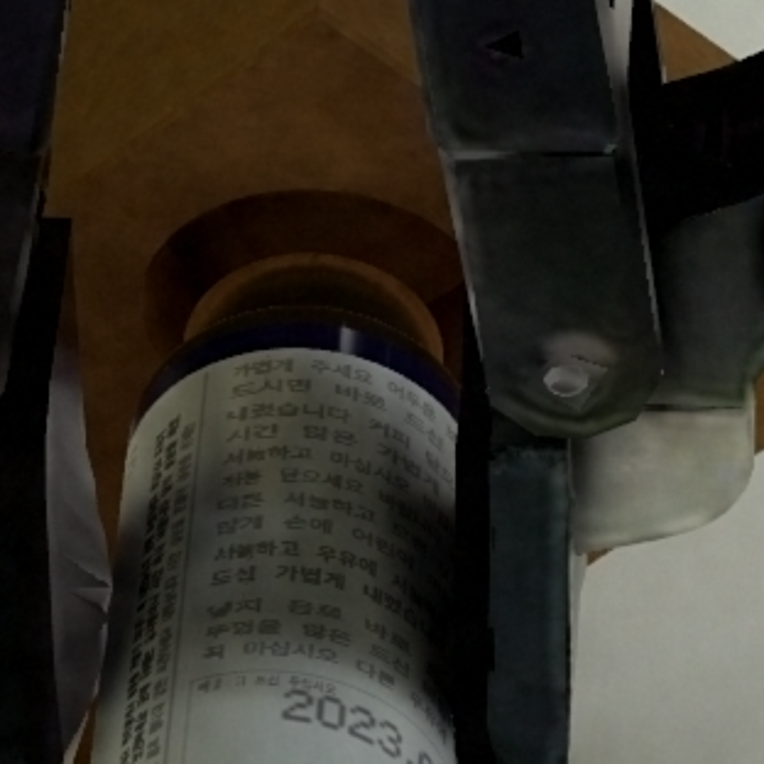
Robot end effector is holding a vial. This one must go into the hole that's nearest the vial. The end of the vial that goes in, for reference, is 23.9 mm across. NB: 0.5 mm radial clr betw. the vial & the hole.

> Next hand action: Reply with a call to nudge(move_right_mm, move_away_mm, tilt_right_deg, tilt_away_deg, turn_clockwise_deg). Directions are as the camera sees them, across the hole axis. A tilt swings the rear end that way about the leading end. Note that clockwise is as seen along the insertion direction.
nudge(0.0, 0.6, 0, 8, 0)
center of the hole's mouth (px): (316, 310)
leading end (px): (313, 353)
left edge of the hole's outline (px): (140, 296)
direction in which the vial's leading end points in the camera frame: [-0.03, -0.60, 0.80]
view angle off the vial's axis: 40 degrees
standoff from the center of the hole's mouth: 5 mm
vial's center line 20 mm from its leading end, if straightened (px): (295, 569)
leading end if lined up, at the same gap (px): (312, 359)
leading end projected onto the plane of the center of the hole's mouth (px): (317, 305)
